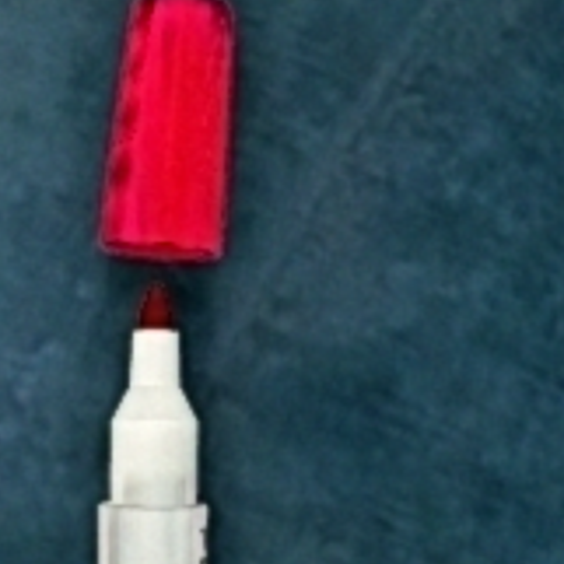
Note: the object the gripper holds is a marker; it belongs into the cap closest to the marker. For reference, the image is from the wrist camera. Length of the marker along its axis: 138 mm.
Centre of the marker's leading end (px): [156, 284]
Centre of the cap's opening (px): [160, 251]
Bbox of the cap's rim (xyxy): [115, 243, 205, 258]
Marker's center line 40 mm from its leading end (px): [152, 558]
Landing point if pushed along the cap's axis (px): [159, 251]
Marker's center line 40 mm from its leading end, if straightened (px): [133, 556]

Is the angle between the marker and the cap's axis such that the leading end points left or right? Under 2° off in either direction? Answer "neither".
Left

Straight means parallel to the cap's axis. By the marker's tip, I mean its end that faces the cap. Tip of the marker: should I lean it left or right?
Right.

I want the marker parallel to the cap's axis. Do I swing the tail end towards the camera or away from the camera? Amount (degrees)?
Away, 2°

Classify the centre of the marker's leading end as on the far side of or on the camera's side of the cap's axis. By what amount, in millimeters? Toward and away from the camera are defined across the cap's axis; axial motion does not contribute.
Hard to tell from this view: probably between 4.0 mm to the camera's side and 11.0 mm to the far side. A closer look or another angle would help.
